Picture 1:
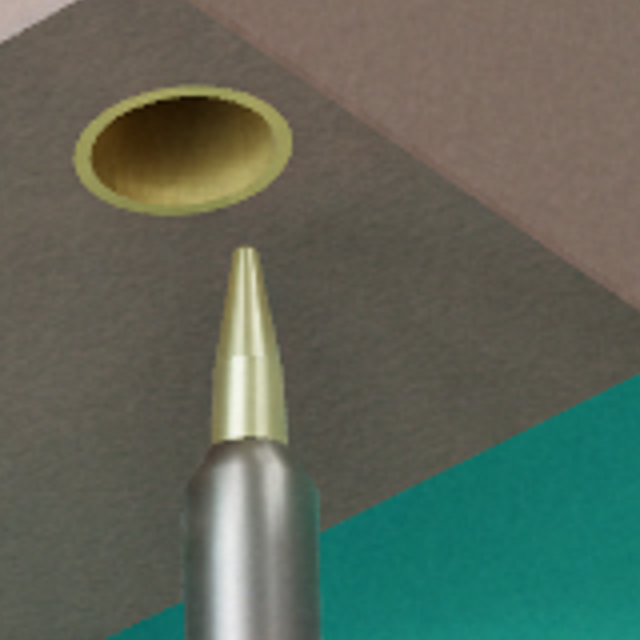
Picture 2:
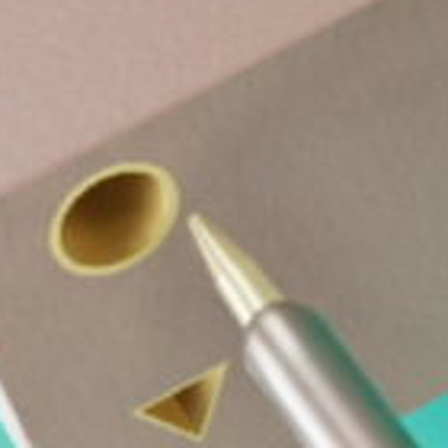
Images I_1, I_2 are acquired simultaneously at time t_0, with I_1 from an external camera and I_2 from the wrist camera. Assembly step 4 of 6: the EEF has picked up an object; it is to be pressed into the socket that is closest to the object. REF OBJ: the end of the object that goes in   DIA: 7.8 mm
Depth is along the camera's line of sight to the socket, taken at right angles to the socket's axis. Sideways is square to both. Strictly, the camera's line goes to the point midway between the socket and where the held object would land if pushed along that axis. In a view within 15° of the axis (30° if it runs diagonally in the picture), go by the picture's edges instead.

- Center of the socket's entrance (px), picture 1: (183, 151)
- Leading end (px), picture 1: (245, 246)
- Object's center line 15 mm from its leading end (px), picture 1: (249, 475)
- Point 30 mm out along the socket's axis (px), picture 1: (230, 588)
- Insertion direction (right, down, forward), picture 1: [-0.08, -0.82, 0.56]
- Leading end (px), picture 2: (192, 215)
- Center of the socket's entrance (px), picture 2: (114, 220)
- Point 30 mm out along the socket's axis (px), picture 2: (263, 441)
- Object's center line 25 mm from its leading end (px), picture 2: (336, 413)
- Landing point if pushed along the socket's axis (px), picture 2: (175, 192)
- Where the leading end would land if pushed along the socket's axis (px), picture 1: (240, 198)

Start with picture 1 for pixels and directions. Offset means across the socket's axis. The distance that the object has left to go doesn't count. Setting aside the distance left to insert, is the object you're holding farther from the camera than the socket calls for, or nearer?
Farther

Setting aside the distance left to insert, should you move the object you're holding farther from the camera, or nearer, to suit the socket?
Nearer

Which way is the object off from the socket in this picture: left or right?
right

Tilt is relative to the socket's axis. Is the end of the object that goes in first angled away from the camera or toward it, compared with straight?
toward

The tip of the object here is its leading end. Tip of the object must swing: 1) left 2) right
1

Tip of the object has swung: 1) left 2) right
2

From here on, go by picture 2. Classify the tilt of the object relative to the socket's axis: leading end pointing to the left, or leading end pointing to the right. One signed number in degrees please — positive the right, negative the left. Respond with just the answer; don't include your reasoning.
-1
